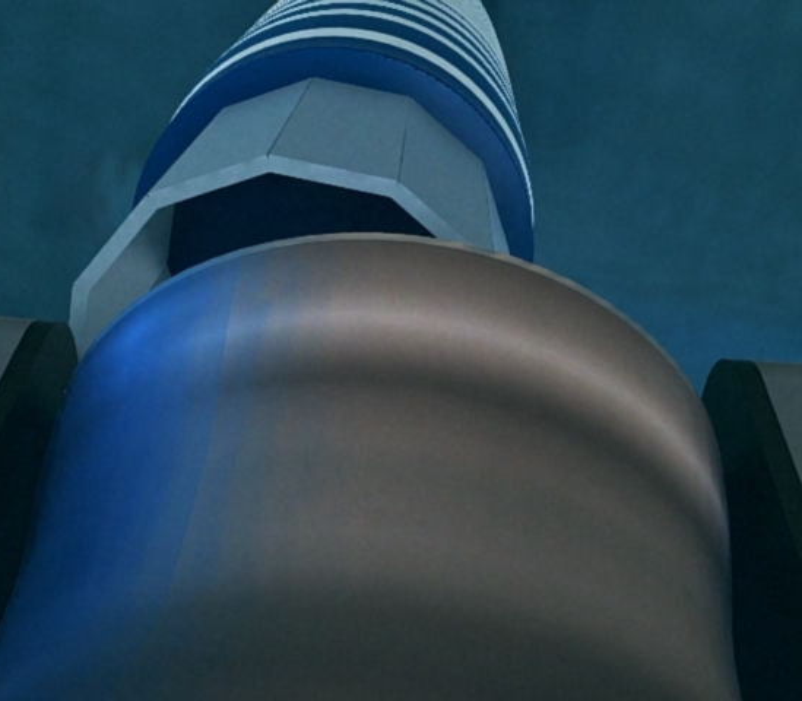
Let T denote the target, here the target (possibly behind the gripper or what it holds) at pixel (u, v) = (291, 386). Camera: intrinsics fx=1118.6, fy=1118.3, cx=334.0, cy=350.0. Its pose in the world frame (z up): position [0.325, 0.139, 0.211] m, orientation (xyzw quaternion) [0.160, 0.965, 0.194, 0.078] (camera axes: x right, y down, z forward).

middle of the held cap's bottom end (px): (379, 506)
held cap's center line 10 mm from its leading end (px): (368, 621)
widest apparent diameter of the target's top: 469 px
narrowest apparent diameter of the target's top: 416 px
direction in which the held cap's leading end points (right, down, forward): [0.10, -0.64, 0.76]
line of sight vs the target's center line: 26°
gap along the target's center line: 18 mm
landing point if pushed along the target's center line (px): (390, 398)

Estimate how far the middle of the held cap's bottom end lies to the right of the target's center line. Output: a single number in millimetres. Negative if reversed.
+9

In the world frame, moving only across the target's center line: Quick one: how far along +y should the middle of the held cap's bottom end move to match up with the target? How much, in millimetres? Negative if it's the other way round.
-4

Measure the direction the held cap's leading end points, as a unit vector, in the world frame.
[-0.11, -0.26, -0.96]

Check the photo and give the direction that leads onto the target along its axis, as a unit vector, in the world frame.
[0.00, 0.00, -1.00]

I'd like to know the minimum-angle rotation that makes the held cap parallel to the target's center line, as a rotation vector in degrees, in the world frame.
[15, -6, 0]

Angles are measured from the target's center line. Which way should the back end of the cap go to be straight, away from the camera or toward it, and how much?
Toward the camera, 16 degrees.

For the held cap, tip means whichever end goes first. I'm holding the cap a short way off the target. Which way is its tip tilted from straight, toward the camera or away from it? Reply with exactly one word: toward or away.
toward
